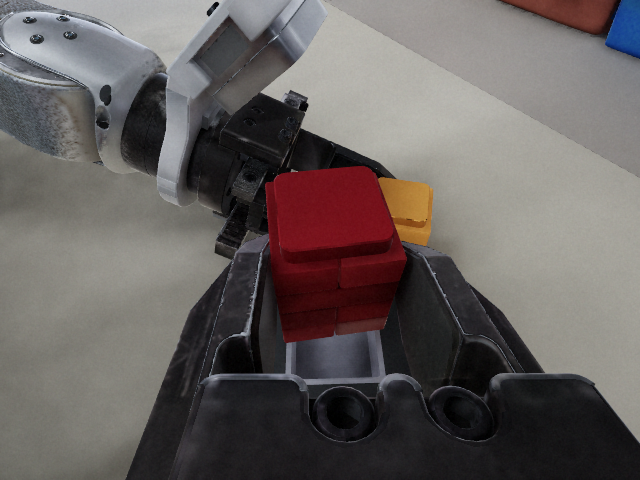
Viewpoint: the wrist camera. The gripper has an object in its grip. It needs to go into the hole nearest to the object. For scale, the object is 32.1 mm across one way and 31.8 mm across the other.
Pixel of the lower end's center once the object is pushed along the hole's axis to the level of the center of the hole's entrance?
(327, 329)
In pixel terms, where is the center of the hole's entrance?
(333, 336)
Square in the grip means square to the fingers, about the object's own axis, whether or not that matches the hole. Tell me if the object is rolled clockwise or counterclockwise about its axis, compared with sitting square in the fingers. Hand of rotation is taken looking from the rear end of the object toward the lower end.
counterclockwise
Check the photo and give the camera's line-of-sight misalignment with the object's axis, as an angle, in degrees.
30.3 degrees
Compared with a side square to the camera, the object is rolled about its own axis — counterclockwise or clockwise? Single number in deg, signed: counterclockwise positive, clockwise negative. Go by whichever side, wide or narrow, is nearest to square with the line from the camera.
11.2
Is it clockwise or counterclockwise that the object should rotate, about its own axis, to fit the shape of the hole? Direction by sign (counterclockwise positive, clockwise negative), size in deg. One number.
-7.1
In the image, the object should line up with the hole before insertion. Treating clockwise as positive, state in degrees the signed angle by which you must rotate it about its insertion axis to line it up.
+7.1°
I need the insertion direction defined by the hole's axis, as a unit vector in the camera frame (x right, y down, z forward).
[0.02, 0.62, 0.78]
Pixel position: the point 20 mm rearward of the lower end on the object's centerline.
(328, 258)
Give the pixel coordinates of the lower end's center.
(327, 293)
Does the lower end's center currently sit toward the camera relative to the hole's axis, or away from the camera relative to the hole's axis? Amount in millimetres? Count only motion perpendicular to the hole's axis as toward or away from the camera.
away, 2.8 mm
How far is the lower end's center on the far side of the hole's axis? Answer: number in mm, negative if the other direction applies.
2.8
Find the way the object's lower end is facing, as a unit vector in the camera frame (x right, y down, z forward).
[0.00, 0.63, 0.78]
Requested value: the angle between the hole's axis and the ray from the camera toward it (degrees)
23.4 degrees
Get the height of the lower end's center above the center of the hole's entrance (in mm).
29.0 mm
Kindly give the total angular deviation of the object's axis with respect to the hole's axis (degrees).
1.3 degrees
